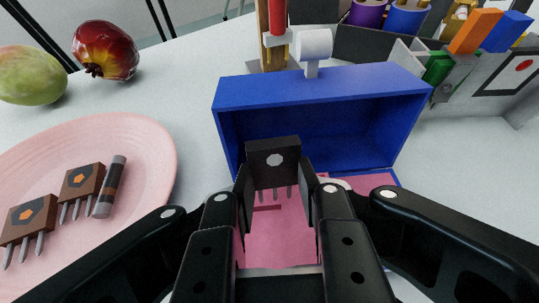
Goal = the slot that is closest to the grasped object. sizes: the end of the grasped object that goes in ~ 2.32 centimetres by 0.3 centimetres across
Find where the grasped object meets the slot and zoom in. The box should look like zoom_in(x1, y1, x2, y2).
zoom_in(200, 120, 320, 240)
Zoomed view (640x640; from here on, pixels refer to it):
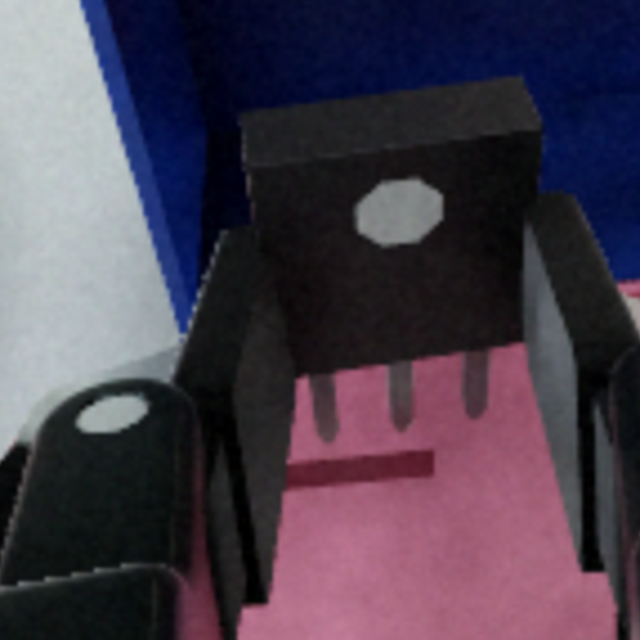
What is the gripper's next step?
Tilt the grasped object's back end 11° toward the viewer, pivoting on its leading end. Twist it 5° clockwise, as seen from its back end. Shift the grasped object 0.008 m to the left. Then push it straight in.
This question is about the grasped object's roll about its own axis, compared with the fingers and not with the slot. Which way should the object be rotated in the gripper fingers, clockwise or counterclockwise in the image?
Clockwise
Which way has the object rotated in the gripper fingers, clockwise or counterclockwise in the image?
Counterclockwise
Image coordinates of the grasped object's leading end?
(401, 429)
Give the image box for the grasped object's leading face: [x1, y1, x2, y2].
[321, 411, 481, 448]
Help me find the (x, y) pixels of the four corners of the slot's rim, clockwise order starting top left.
(266, 464), (434, 448), (438, 476), (266, 492)
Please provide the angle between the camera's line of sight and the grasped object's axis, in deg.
34°
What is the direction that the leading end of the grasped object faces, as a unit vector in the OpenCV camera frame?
[0.04, 0.75, 0.67]
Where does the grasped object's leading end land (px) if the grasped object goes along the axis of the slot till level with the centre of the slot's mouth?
(404, 465)
